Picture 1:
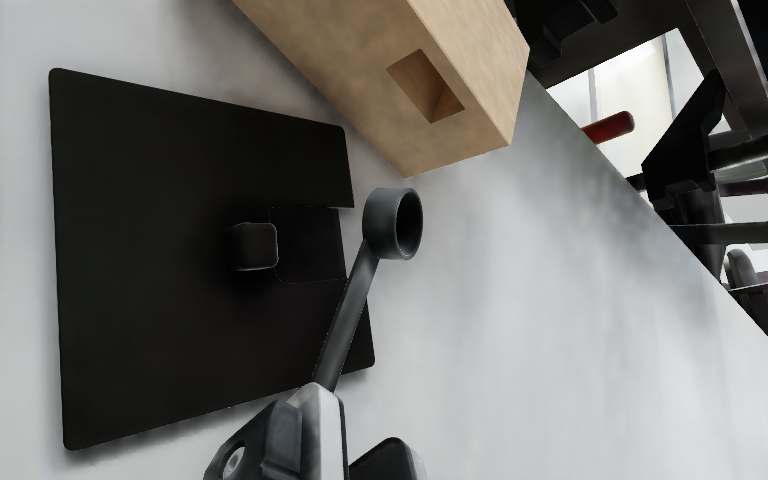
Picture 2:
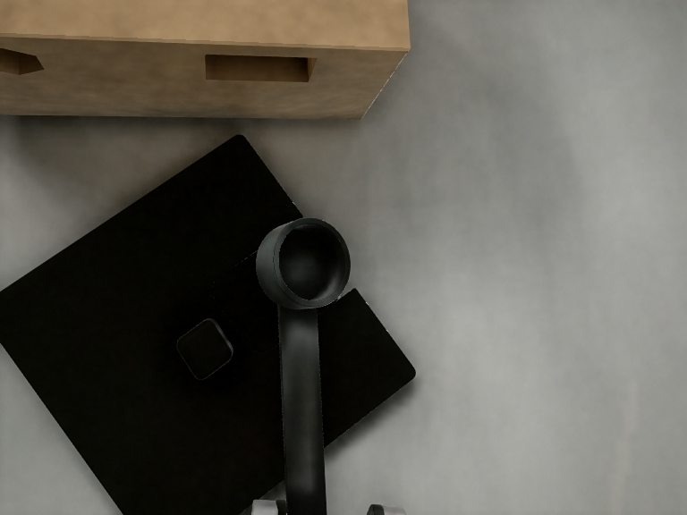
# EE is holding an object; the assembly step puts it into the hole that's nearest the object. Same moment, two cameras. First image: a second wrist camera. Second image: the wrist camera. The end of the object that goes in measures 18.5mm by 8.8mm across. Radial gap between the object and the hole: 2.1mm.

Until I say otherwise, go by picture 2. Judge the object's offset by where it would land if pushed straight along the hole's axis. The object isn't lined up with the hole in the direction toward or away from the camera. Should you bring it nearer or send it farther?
Nearer
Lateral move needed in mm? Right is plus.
-7.4 mm
